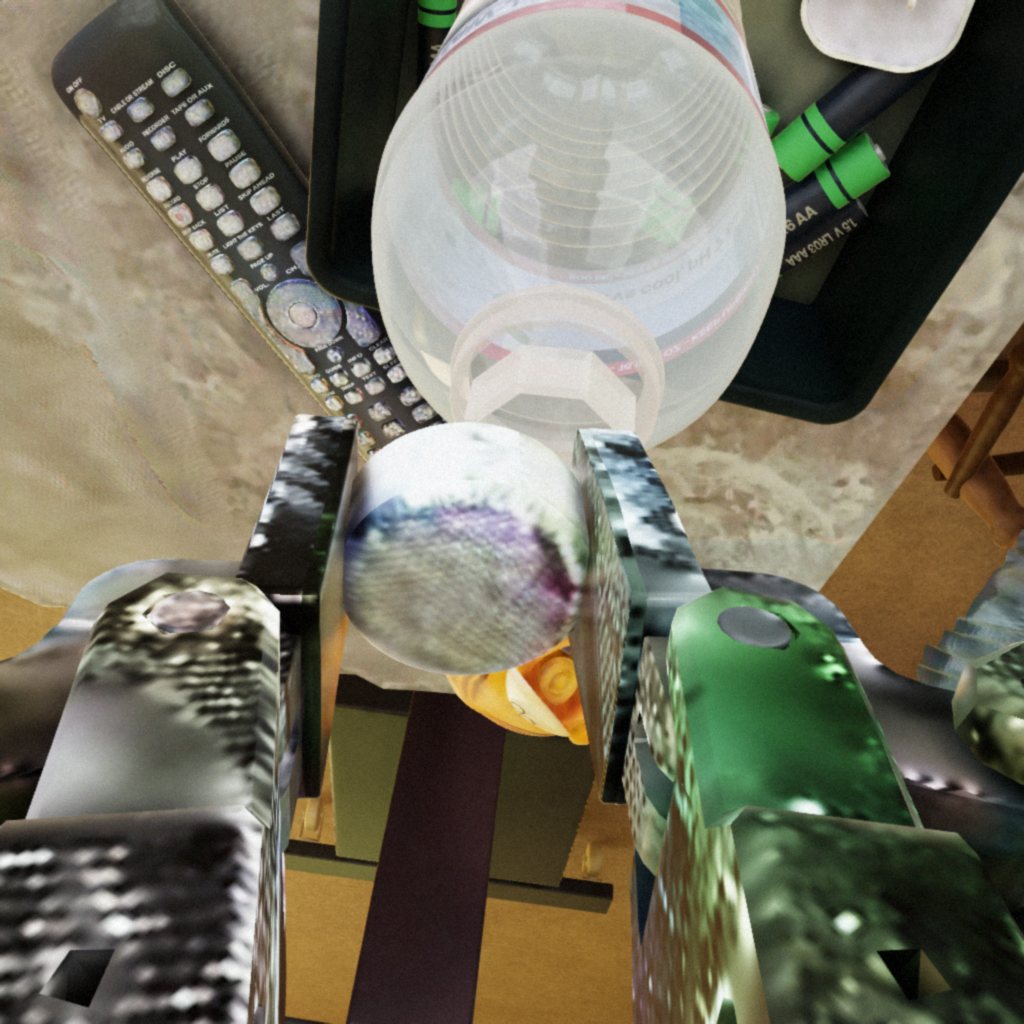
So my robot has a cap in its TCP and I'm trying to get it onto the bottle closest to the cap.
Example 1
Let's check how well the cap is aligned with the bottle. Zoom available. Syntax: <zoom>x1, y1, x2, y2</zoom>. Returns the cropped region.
<zoom>230, 210, 780, 760</zoom>
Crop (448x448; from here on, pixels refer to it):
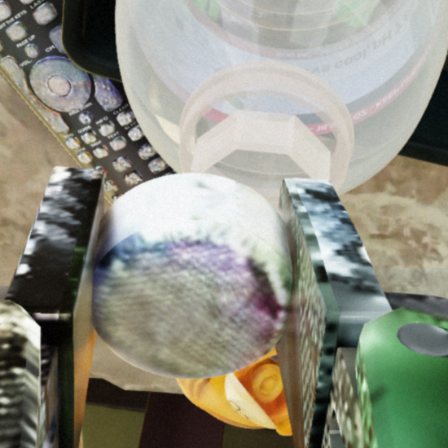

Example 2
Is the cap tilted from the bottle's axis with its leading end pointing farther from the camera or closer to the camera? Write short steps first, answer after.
If it were straight, the cap would be seen about 46° from end-on
It's seen about 37° from end-on
Its back end leans 46 - 37 = 9° closer to the camera, so its leading end points farther from the camera
Answer: Farther

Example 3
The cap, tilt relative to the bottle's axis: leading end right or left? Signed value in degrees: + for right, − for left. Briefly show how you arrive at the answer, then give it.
Leading end at [192, 258]
10 mm back along its center line: [192, 306]
If it were straight, that would be at [180, 314]
The difference has a component of 10.4 px right
At about 8.03 px/mm, that's 10.4 / 8.03 = 1.3 mm
Its back end leans asin(1.3 / 10) = 7° that way, so its leading end points left
Answer: -7

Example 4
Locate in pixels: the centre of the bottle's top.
[257, 199]

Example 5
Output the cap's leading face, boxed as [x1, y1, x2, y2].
[92, 171, 291, 331]

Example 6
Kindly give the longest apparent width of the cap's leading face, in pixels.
200 px

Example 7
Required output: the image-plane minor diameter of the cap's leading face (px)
159 px

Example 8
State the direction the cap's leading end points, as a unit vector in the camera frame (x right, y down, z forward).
[-0.04, -0.59, 0.81]

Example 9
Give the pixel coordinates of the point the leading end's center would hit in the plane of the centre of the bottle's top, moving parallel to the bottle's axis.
[206, 192]
